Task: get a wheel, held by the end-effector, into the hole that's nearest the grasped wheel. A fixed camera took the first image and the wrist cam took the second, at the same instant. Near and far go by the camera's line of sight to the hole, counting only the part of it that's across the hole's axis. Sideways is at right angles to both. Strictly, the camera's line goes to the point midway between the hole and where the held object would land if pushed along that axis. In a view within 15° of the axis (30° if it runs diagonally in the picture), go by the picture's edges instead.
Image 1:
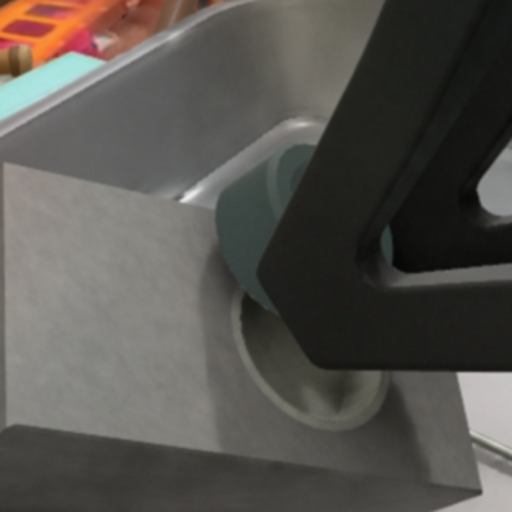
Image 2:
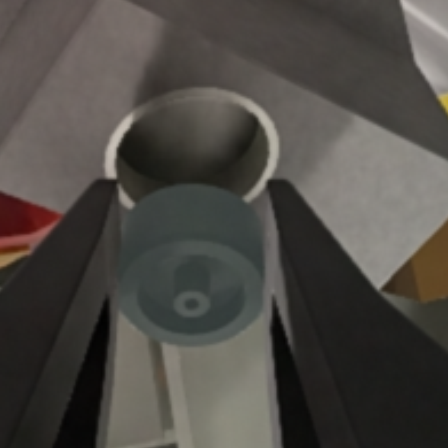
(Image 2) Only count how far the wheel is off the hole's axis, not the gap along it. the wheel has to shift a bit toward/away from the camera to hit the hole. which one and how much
toward, 12.1 mm
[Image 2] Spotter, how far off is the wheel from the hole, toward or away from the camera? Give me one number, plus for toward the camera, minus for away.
-12.1 mm
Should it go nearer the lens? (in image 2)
Yes
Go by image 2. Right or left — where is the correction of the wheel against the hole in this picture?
Right
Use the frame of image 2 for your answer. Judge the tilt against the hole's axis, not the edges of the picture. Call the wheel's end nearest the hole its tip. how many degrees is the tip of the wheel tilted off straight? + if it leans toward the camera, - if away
-4°
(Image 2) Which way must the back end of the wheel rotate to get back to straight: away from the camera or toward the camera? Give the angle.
Away from the camera, 4°
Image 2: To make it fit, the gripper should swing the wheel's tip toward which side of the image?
Left
